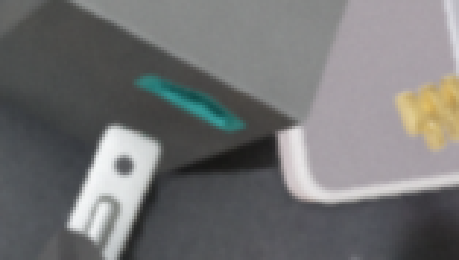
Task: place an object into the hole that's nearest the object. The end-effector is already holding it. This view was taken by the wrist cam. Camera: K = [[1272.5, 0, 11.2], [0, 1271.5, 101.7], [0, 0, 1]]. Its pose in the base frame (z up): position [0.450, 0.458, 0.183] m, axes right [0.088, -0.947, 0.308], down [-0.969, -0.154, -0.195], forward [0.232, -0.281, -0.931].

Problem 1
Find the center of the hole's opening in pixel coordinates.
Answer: [194, 102]
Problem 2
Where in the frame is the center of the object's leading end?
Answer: [136, 132]
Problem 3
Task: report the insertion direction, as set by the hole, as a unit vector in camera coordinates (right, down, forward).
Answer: [0.38, -0.87, 0.31]
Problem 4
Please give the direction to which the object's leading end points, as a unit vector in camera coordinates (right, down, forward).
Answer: [0.38, -0.91, 0.18]
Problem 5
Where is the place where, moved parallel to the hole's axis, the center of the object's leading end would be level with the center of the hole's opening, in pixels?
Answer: [154, 86]
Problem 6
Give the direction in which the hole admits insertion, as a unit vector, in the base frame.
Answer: [0.95, -0.31, 0.00]
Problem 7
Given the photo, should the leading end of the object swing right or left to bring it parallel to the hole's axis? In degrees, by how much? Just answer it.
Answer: 1° left
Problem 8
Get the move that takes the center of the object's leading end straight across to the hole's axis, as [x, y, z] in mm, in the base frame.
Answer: [-1.4, -4.4, 1.3]
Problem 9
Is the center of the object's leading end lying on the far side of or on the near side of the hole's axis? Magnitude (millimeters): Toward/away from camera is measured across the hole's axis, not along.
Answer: 0.3 mm to the near side
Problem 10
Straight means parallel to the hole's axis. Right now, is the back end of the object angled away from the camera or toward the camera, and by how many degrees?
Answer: Away from the camera, 8 degrees
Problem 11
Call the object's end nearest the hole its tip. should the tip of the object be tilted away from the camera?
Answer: yes
